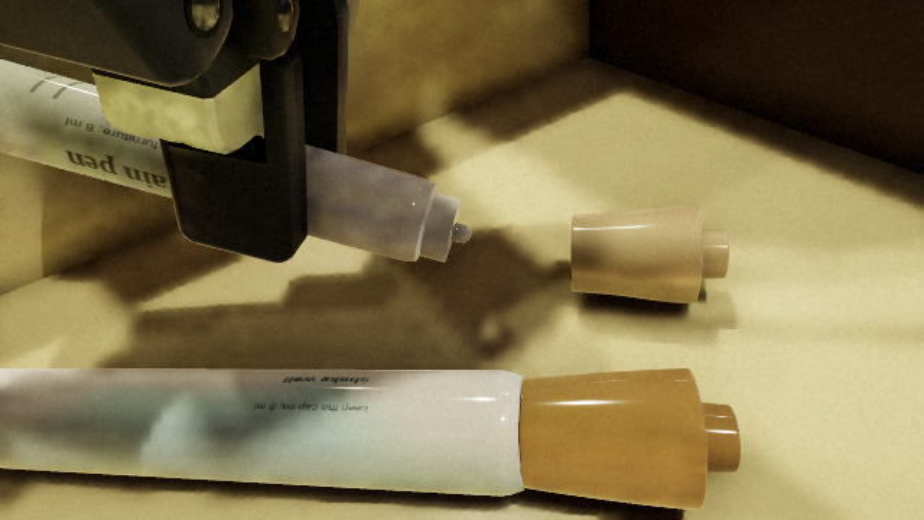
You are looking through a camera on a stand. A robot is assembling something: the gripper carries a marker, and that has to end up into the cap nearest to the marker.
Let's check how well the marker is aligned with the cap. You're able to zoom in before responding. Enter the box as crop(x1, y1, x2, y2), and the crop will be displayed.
crop(260, 90, 650, 480)
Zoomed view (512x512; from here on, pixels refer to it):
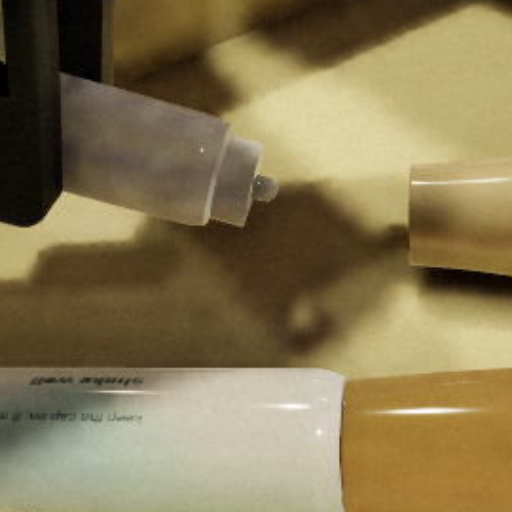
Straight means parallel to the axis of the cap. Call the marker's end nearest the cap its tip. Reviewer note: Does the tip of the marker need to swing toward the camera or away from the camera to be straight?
The tip needs to swing 12° toward the camera.
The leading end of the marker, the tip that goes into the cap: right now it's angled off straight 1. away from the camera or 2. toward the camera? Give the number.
1
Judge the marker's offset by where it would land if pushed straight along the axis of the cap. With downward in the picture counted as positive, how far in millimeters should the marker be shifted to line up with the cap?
+3 mm
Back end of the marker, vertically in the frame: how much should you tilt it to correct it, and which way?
15°, down
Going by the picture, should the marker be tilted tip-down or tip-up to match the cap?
tip-up
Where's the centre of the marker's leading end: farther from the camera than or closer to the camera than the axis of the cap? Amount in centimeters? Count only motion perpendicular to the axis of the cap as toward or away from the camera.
Can't tell exactly from this view: probably between 1.4 cm closer and 0.7 cm farther. I'd look again from closer, or from another side.
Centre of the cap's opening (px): (411, 214)
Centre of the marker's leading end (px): (277, 192)
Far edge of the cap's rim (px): (413, 214)
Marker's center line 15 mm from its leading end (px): (178, 164)
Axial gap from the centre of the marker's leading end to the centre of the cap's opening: 1.9 cm
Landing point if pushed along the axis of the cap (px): (409, 192)
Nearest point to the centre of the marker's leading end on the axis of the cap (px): (284, 213)
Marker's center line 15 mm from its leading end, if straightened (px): (179, 192)
